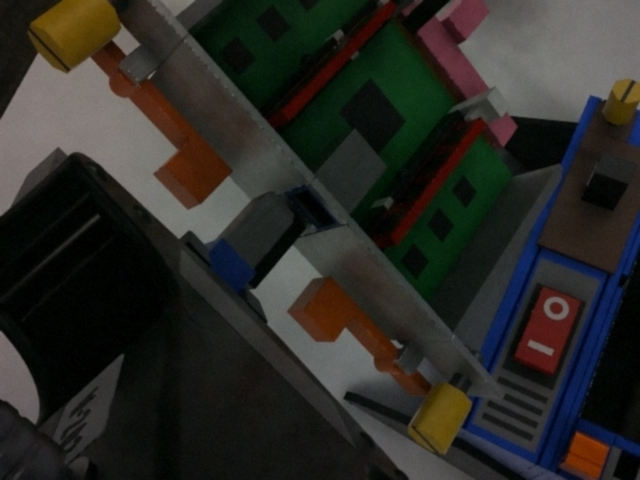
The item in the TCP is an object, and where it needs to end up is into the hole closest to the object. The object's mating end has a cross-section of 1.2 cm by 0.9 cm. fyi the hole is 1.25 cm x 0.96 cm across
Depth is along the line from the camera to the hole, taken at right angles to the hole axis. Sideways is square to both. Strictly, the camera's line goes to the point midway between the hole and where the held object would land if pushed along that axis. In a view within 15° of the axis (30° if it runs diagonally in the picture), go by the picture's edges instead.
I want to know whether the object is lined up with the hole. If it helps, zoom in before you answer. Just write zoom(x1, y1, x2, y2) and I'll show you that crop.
zoom(180, 110, 370, 300)
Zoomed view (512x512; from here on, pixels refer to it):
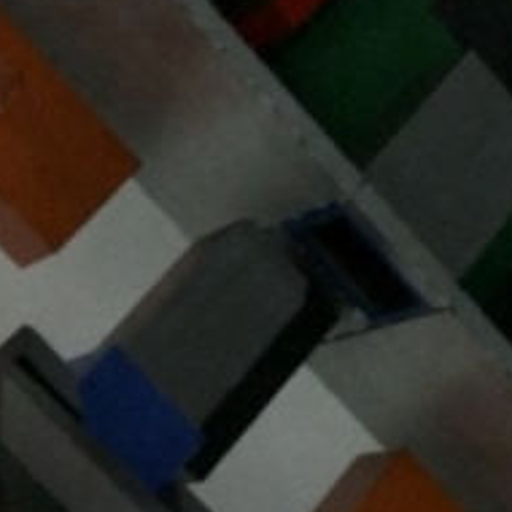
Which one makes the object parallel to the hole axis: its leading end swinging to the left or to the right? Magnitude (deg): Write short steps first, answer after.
Leading end at (264, 254)
20 mm back along its center line: (154, 378)
If it were straight, that would be at (151, 379)
The difference has a component of 1.5 px to the right
At about 9.43 px/mm, that's 1.5 / 9.43 = 0.2 mm
Its back end leans asin(0.2 / 20) = 1° that way, so its leading end points to the left
So: 1° right
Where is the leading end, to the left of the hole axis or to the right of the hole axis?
left
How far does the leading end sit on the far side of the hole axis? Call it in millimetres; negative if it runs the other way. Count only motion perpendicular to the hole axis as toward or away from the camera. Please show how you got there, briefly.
Leading end at (264, 254), hole at (356, 267)
Gap along the axis ≈ 8.6 mm
Pushed straight in, it lands at (309, 204)
Its miss has a component of 16.7 px nearer to the camera
Scale that way ≈ 4.16 px/mm
Offset = 16.7 / 4.16 = 4.0 mm
So: -4.0
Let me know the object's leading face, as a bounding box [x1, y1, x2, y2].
[215, 210, 314, 296]
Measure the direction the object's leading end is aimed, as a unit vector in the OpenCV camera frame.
[0.55, -0.68, 0.48]
